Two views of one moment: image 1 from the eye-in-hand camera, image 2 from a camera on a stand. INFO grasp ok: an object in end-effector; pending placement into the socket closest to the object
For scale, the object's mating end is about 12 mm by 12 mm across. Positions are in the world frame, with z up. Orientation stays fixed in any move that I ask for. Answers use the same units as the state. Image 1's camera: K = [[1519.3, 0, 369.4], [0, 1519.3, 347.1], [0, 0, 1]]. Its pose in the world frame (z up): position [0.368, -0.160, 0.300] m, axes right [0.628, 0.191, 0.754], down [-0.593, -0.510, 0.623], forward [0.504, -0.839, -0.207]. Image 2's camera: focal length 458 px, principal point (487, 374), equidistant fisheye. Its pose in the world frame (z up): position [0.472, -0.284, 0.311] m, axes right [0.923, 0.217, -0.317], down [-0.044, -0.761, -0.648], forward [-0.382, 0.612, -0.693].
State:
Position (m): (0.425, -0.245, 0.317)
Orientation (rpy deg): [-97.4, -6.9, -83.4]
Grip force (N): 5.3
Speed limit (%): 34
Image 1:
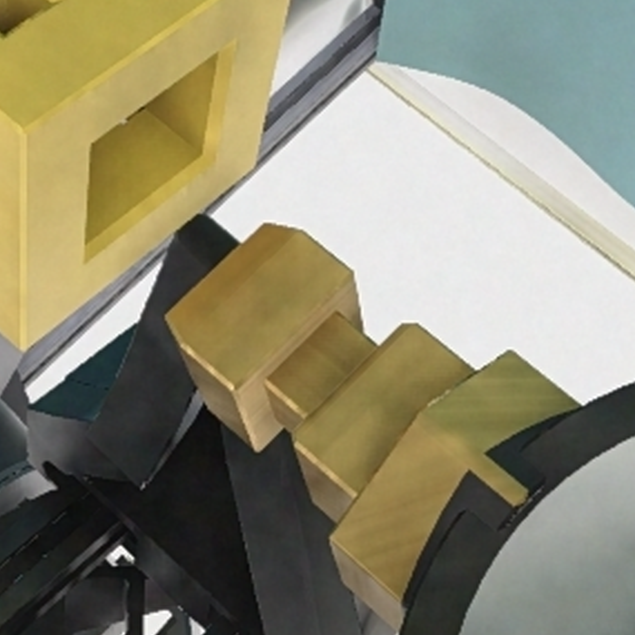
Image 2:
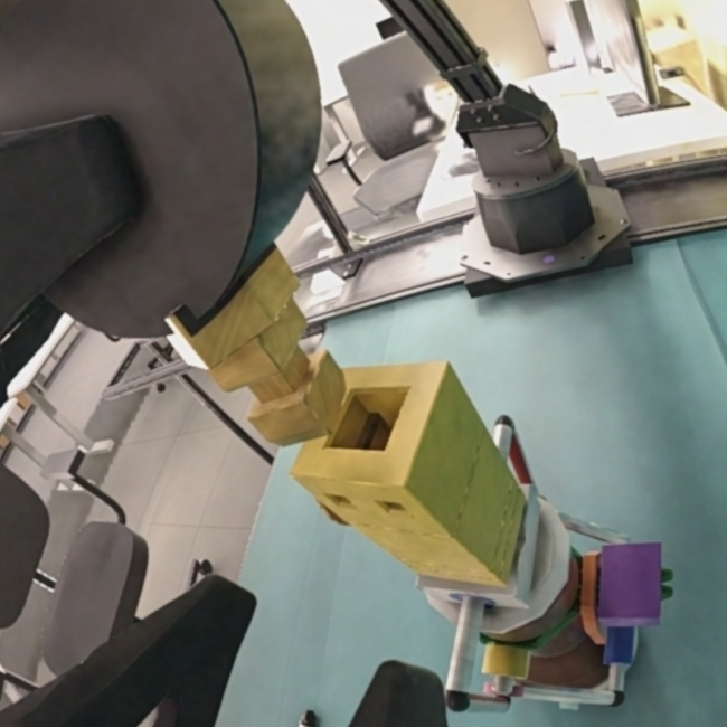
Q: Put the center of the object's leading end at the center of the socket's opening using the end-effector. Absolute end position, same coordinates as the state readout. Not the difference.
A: (0.427, -0.238, 0.308)

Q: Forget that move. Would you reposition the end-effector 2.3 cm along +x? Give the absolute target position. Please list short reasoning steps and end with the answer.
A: Now at (0.425, -0.245, 0.317)
Move by (0.023, 0.000, 0.000)
x: 0.425 + 0.023 = 0.448
y: -0.245 + 0.000 = -0.245
z: 0.317 + 0.000 = 0.317
Answer: (0.448, -0.245, 0.317)
